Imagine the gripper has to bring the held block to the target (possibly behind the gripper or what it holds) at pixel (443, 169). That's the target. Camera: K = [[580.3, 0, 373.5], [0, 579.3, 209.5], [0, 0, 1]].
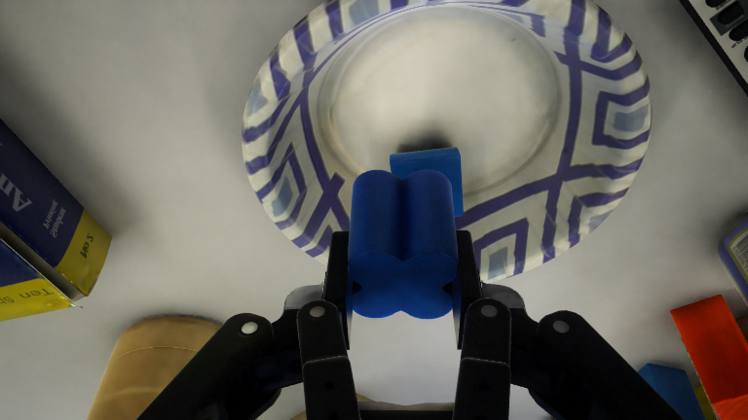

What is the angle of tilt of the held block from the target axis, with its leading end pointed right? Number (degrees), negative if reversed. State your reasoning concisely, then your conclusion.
Leading end at (401, 205)
30 mm back along its center line: (402, 265)
If it were straight, that would be at (403, 265)
The difference has a component of 1.1 px left
At about 2.92 px/mm, that's 1.1 / 2.92 = 0.4 mm
Its back end leans asin(0.4 / 30) = 1° that way, so its leading end points right
So: 1
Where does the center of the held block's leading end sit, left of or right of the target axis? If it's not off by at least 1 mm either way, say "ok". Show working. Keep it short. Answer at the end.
Leading end at (401, 205), target at (443, 169)
Gap along the axis ≈ 7.8 mm
Pushed straight in, it lands at (400, 191)
Its miss has a component of 43.9 px left
Scale that way ≈ 2.62 px/mm
Offset = 43.9 / 2.62 = 16.8 mm
So: left
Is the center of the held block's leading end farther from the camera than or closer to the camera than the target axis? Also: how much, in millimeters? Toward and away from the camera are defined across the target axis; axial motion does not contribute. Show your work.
Leading end at (401, 205), target at (443, 169)
Gap along the axis ≈ 7.8 mm
Pushed straight in, it lands at (400, 191)
Its miss has a component of 18.6 px farther from the camera
Scale that way ≈ 1.97 px/mm
Offset = 18.6 / 1.97 = 9.4 mm
So: 9.4 mm farther
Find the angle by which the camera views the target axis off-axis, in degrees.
40
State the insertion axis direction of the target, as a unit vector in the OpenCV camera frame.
[0.01, -0.69, 0.72]
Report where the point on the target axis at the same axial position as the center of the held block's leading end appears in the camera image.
(444, 183)
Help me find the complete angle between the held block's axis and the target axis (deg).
1
